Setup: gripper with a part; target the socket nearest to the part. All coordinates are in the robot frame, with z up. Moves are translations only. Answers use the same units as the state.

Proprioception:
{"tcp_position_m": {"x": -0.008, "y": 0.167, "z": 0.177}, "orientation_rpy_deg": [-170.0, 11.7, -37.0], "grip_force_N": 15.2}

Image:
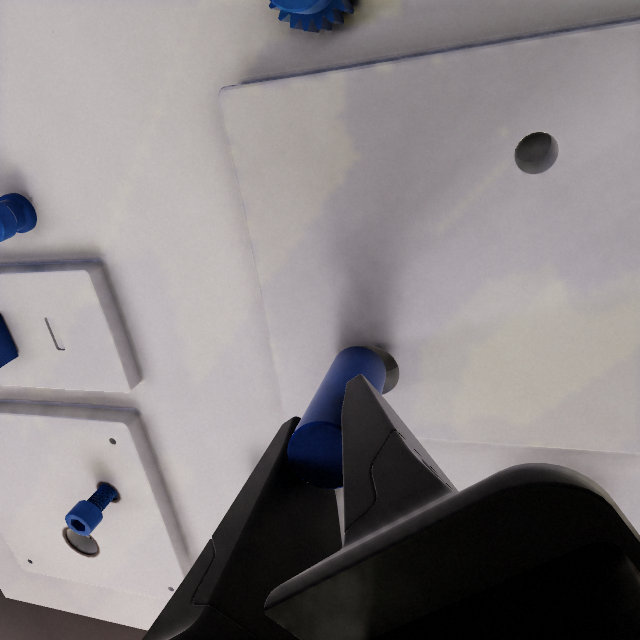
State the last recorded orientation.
[-170.0, 11.7, -37.0]
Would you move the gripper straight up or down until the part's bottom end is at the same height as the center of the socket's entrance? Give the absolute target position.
{"x": -0.008, "y": 0.167, "z": 0.175}
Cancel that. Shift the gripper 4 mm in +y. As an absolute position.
{"x": -0.008, "y": 0.171, "z": 0.177}
